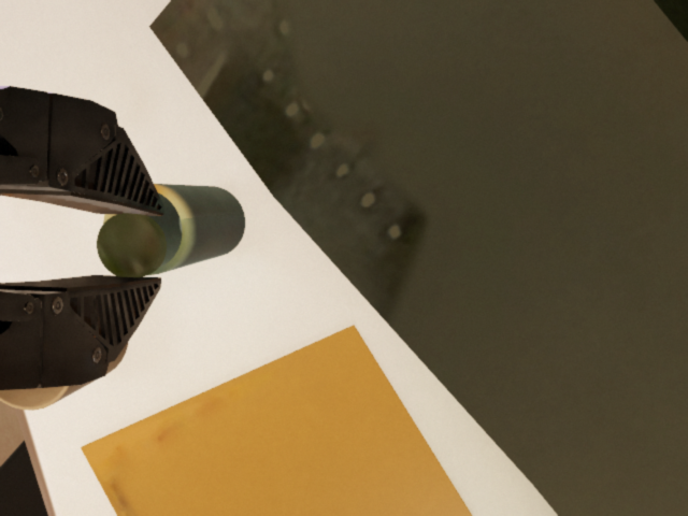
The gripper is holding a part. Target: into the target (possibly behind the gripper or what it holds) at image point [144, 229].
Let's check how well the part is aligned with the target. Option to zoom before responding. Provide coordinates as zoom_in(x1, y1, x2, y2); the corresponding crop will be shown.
zoom_in(50, 160, 260, 370)
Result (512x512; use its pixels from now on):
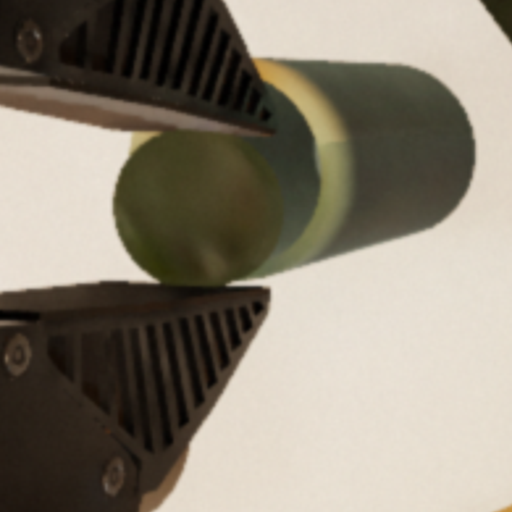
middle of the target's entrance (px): (229, 169)
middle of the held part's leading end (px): (209, 207)
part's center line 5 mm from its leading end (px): (193, 209)
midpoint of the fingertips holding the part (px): (190, 208)
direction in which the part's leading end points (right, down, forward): [0.10, -0.11, 0.99]
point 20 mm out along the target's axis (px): (156, 178)
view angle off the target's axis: 31.4°
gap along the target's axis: 4.4 mm
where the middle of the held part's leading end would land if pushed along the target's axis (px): (224, 204)
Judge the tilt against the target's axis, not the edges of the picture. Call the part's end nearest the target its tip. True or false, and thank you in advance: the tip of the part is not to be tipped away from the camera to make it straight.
True
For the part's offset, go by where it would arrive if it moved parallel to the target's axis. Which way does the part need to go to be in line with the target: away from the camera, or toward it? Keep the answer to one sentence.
It needs to go toward the camera.
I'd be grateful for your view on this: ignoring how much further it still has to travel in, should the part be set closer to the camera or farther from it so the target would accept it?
closer
